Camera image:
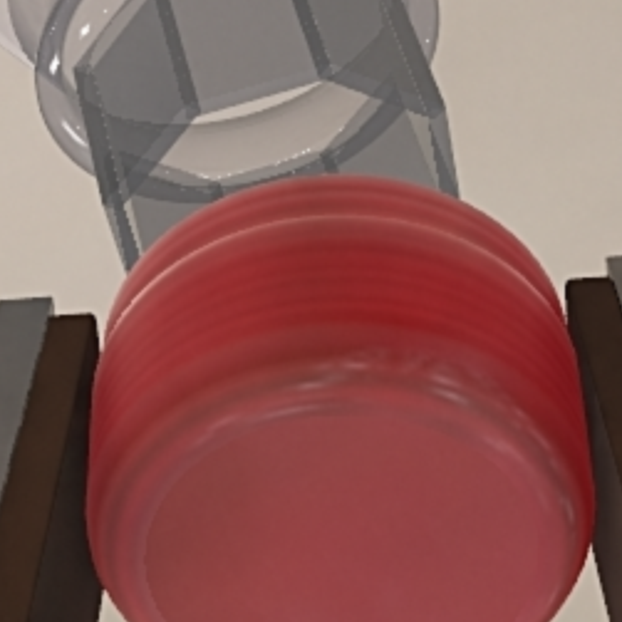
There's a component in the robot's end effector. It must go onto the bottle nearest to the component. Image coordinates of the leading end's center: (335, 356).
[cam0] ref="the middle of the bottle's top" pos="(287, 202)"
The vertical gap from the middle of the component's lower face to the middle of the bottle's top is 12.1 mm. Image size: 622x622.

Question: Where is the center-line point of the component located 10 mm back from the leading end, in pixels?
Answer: (339, 462)
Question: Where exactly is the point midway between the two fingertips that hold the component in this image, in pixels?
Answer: (337, 391)
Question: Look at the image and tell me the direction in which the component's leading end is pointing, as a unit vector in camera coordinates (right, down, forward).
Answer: [-0.01, -0.49, 0.87]
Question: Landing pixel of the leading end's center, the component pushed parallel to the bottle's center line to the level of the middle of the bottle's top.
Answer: (295, 226)
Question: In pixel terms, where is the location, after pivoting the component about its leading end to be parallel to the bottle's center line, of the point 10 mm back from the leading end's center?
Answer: (373, 477)
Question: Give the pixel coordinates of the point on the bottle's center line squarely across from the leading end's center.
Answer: (328, 332)
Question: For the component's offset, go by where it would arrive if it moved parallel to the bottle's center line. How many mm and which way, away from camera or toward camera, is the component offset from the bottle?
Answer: 2.8 mm away from the camera.
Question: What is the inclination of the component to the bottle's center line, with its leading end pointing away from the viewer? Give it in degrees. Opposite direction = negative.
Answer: 13
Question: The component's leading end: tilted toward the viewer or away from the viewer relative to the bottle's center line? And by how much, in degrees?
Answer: 13° away
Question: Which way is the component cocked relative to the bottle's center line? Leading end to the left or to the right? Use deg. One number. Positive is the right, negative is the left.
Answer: 10
